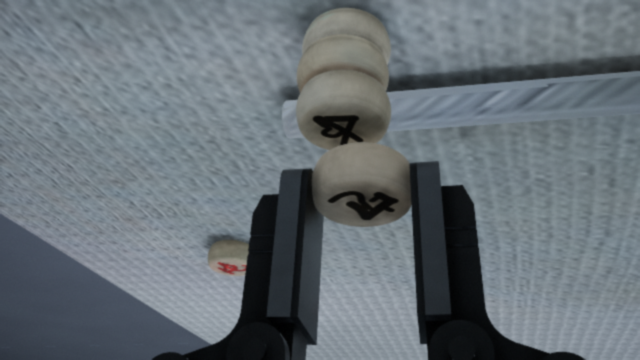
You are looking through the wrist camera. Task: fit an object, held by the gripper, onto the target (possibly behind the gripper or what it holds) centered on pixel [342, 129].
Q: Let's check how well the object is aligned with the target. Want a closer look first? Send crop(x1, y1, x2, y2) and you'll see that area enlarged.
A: crop(250, 30, 460, 240)
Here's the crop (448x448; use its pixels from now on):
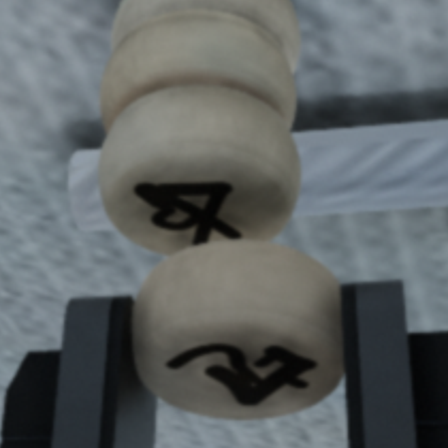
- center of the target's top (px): (197, 212)
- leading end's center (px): (241, 292)
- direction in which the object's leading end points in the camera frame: [0.05, -0.85, 0.53]
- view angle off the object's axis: 57°
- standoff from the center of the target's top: 0.013 m
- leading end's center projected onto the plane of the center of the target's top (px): (243, 205)
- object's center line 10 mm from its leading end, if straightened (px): (238, 368)
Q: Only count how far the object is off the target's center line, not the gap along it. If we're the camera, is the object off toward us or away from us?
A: toward us
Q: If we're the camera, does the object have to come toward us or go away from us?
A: away from us
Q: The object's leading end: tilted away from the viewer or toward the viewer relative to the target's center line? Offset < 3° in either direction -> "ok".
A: ok
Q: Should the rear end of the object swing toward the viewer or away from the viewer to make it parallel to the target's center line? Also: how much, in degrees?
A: 1° away
